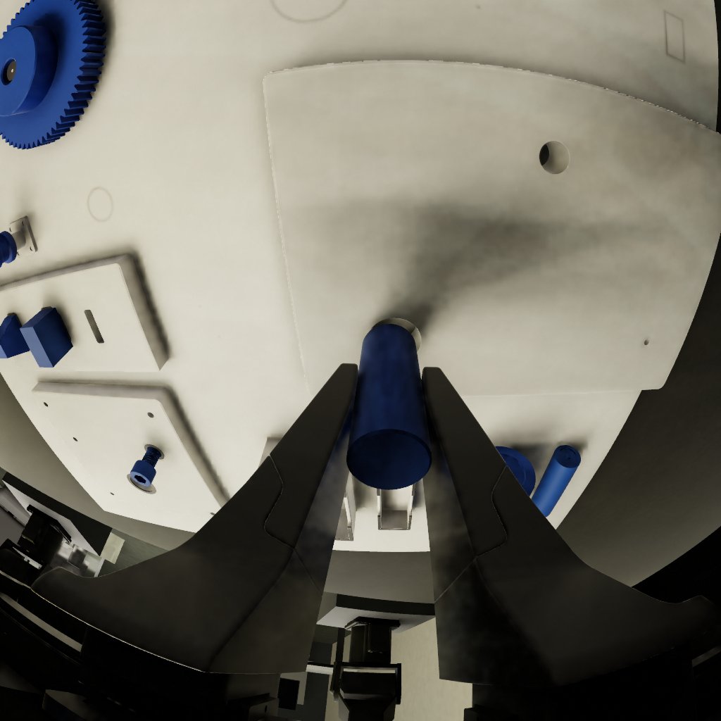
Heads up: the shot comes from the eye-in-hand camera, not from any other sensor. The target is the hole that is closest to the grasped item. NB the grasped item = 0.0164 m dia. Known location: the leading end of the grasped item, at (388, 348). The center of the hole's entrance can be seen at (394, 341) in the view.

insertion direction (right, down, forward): [0.06, -0.60, 0.80]
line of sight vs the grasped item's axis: 27°
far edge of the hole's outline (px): (394, 363)
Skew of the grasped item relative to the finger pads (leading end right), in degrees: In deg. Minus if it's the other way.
-1
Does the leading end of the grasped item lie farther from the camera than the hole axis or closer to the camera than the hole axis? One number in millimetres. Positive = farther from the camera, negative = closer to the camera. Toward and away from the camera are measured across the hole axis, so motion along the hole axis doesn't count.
-0.4
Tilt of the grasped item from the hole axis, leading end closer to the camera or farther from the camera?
farther
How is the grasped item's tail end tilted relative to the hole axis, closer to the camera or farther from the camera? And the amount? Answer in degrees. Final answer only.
8° closer
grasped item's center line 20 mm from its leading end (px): (389, 383)
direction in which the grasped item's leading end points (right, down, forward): [0.07, -0.48, 0.88]
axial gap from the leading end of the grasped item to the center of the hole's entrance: 4.2 mm
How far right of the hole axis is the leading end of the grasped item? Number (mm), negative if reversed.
-1.7
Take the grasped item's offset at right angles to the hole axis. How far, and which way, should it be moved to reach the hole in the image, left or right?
1.7 mm right
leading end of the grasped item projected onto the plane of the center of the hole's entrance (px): (388, 340)
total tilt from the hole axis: 8°
